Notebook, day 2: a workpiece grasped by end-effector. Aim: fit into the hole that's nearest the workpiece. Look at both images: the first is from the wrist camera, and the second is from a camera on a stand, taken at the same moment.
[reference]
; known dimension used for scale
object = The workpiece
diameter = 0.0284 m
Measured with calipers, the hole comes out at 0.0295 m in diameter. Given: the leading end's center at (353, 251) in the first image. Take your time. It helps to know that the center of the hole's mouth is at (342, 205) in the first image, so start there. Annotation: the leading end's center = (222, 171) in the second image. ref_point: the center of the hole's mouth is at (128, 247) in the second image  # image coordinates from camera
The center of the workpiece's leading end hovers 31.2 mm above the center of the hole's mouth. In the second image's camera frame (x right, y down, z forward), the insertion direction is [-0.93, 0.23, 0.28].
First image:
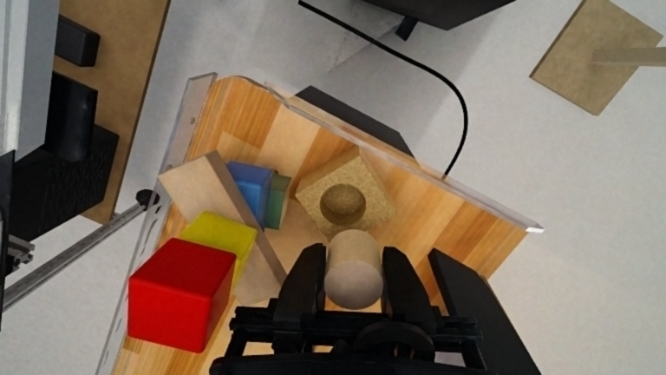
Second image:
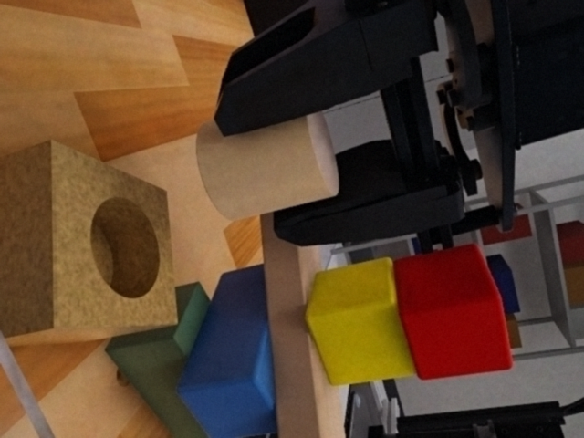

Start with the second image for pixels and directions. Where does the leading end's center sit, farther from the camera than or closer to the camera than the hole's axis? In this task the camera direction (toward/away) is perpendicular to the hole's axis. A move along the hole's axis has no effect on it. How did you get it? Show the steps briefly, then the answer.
The second image: leading end at (222, 171), hole at (128, 247)
The first image: leading end at (353, 251), hole at (342, 205)
Let g be the gap along the axis, d the offset away from the second image's camera, and s the offset downward in the second image
s ≈ -13.7 mm
In the second image it looks 28.8 mm out along the axis: 0.8 g + 0.59 d + 0.04 s = 28.8
In the first image it looks 7.5 mm across the axis (right is positive): -0.55 d - 0.84 s = 7.5
Solving: g = 31.3 mm, d = 7.3 mm
Final answer: farther
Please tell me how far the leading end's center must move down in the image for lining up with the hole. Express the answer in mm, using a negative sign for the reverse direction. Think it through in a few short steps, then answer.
Leading end at (222, 171), hole at (128, 247)
Gap along the axis ≈ 31.2 mm
Pushed straight in, it lands at (129, 198)
Its miss has a component of 47.1 px up in the image
Scale that way ≈ 3.43 px/mm
Offset = 47.1 / 3.43 = 13.7 mm
Final answer: 13.7
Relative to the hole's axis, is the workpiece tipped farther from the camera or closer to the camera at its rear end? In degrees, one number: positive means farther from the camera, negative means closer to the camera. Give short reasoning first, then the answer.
If it were straight, the workpiece would be seen about 67° from end-on
It's seen about 67° from end-on
Its rear end leans 67 - 67 = 0°
Final answer: 0
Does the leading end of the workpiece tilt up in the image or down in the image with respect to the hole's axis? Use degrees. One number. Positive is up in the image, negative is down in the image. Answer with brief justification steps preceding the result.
Leading end at (222, 171)
20 mm back along its center line: (288, 152)
If it were straight, that would be at (288, 152)
The difference has a component of 0.3 px down in the image
At about 3.78 px/mm, that's 0.3 / 3.78 = 0.1 mm
Its rear end leans asin(0.1 / 20) = 0° that way
Final answer: 0
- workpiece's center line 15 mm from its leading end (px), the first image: (353, 267)
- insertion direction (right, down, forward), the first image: [0.05, -0.36, 0.93]
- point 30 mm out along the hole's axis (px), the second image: (221, 223)
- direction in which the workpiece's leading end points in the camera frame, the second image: [-0.94, 0.22, 0.28]
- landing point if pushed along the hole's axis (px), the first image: (353, 225)
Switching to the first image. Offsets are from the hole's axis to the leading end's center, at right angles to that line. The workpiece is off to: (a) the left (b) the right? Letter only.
b
